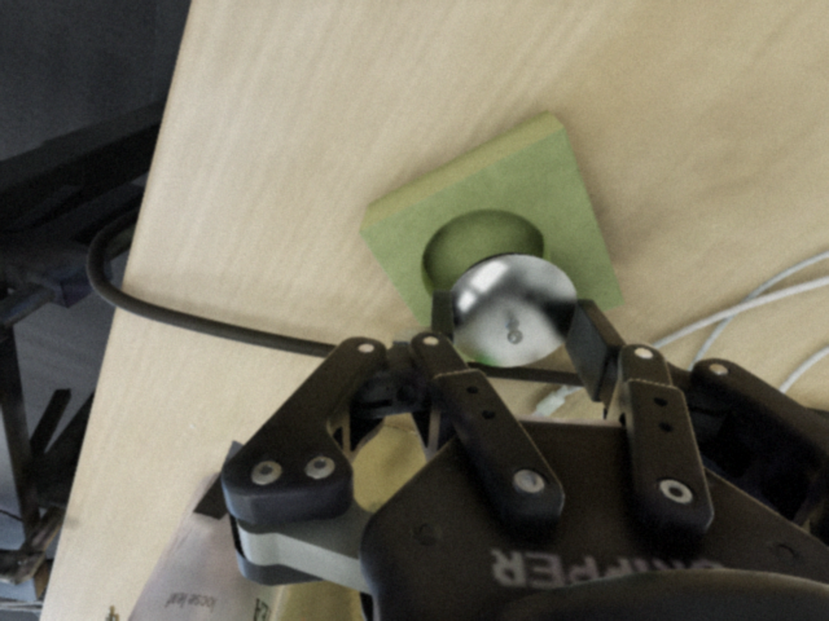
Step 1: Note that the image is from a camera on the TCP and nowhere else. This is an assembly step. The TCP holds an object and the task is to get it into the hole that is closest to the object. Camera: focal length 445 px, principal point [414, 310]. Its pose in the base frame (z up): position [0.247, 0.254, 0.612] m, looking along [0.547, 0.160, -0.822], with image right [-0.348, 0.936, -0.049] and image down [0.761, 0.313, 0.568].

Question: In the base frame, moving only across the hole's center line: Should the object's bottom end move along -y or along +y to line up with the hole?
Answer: -y

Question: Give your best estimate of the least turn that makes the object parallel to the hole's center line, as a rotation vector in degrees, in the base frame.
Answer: [-1, 2, 0]

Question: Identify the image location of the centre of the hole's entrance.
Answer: [484, 269]

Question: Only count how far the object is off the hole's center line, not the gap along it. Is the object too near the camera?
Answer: No

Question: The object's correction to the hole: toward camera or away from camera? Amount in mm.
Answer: Toward camera, 6.1 mm.

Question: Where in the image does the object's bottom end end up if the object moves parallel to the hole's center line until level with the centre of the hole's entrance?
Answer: [501, 278]

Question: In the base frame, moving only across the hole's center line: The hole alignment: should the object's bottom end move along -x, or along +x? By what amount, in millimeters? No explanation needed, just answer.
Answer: 1.4 mm -x

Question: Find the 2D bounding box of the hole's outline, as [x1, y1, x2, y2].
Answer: [421, 209, 550, 321]

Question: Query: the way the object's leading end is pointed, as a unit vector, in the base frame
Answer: [0.04, 0.01, -1.00]

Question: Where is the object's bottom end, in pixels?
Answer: [507, 304]

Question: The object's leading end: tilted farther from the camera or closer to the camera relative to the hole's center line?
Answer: farther

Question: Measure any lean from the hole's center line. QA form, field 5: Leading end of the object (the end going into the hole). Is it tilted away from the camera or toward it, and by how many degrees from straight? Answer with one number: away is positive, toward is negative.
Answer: 2°

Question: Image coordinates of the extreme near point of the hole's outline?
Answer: [472, 210]
